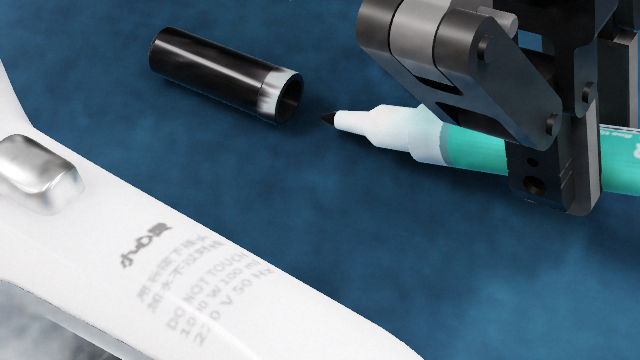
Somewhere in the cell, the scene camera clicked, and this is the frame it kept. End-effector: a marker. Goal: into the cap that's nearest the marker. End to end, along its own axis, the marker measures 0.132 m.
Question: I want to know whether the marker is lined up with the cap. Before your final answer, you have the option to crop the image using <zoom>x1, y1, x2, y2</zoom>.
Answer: <zoom>240, 50, 430, 240</zoom>
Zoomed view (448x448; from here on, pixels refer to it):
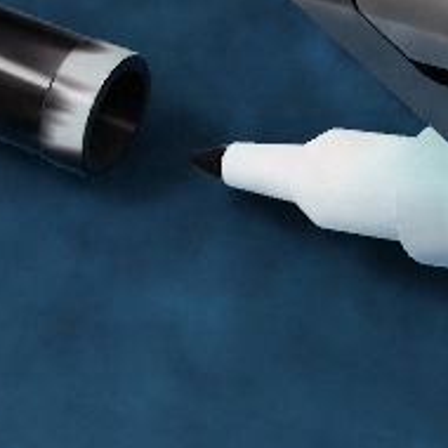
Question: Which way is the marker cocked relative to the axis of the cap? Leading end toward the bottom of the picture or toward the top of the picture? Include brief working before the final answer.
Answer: Leading end at (194, 158)
30 mm back along its center line: (403, 188)
If it were straight, that would be at (416, 247)
The difference has a component of 49.3 px toward the top of the picture
At about 8.71 px/mm, that's 49.3 / 8.71 = 5.7 mm
Its back end leans asin(5.7 / 30) = 11° that way, so its leading end points toward the bottom of the picture
So: down
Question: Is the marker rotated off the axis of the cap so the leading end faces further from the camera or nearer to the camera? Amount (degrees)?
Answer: 15° further
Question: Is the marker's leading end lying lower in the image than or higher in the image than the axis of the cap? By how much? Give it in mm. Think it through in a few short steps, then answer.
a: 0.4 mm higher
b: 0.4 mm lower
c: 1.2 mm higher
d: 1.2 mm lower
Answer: Leading end at (194, 158), cap at (117, 117)
Gap along the axis ≈ 10.5 mm
Pushed straight in, it lands at (119, 129)
Its miss has a component of 10.1 px toward the bottom of the picture
Scale that way ≈ 8.35 px/mm
Offset = 10.1 / 8.35 = 1.2 mm
So: d
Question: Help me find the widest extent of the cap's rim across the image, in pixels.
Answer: 103
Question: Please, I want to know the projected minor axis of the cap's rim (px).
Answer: 42
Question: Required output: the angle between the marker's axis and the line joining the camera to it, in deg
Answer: 54
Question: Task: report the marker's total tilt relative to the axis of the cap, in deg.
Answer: 18
